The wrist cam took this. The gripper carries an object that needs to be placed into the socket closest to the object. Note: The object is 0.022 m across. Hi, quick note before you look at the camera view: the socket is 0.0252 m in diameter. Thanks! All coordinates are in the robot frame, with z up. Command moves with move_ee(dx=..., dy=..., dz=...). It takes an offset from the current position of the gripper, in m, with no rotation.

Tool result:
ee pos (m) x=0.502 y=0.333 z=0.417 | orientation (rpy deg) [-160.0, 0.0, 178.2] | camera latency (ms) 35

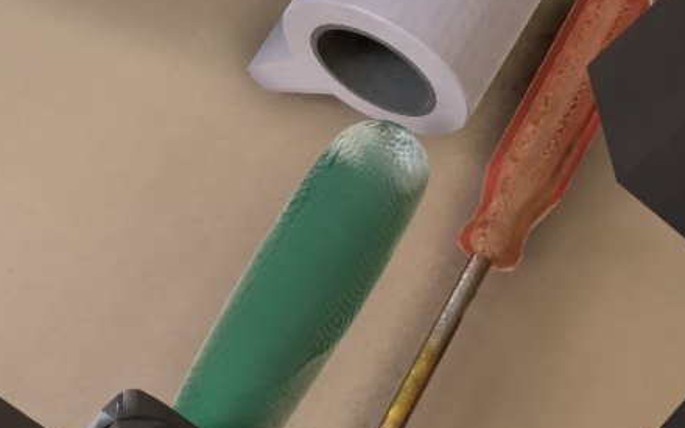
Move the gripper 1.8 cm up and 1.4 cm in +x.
move_ee(dx=0.014, dy=0.000, dz=0.018)
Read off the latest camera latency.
35 ms
